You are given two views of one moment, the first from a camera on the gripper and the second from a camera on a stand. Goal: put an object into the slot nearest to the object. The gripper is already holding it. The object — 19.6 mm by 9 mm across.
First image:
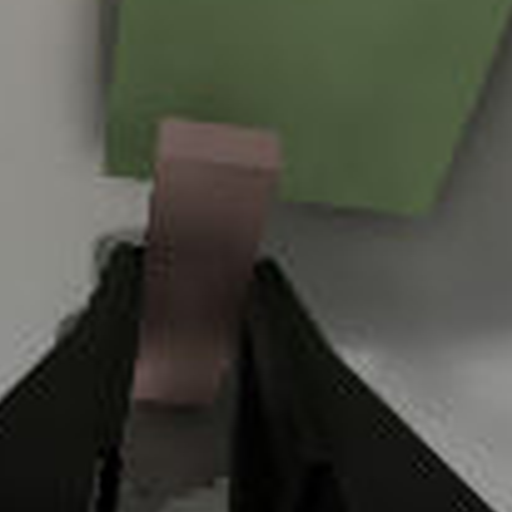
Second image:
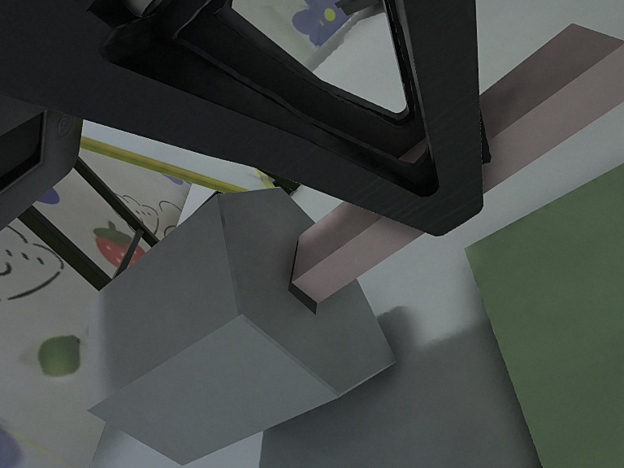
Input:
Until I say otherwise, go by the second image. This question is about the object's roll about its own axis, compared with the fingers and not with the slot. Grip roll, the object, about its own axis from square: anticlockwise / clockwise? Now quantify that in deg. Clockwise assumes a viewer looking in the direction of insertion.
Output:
Clockwise, 1 degree
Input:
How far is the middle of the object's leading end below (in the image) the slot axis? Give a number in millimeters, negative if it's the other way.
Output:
-1
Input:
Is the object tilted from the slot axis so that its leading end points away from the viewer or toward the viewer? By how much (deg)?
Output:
Away, 2 degrees
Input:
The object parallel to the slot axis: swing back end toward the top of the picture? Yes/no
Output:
No
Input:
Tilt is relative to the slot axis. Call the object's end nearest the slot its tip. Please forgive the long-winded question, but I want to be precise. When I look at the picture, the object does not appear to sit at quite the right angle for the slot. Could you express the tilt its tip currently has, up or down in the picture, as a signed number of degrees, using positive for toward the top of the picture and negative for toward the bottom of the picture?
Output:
-3°
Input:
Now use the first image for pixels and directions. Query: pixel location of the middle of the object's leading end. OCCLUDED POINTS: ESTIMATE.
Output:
[170, 386]
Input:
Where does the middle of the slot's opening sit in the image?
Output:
[168, 385]
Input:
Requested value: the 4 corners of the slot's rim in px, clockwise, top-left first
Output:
[124, 362], [214, 372], [213, 408], [120, 398]
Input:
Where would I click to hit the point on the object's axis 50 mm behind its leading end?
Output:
[199, 245]
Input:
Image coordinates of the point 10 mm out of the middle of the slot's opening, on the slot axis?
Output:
[173, 359]
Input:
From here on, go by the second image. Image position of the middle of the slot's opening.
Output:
[306, 275]
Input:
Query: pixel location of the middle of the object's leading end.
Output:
[308, 267]
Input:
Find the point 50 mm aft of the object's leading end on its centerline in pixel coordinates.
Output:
[479, 143]
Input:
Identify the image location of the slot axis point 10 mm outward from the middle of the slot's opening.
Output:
[335, 257]
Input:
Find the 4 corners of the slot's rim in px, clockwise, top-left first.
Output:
[297, 240], [321, 263], [315, 315], [287, 290]
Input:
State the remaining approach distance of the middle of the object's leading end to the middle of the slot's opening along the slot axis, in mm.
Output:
2 mm
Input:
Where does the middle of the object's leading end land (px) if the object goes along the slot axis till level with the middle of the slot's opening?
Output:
[301, 271]
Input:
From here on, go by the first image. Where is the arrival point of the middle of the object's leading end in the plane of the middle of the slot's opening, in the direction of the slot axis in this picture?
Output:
[169, 391]
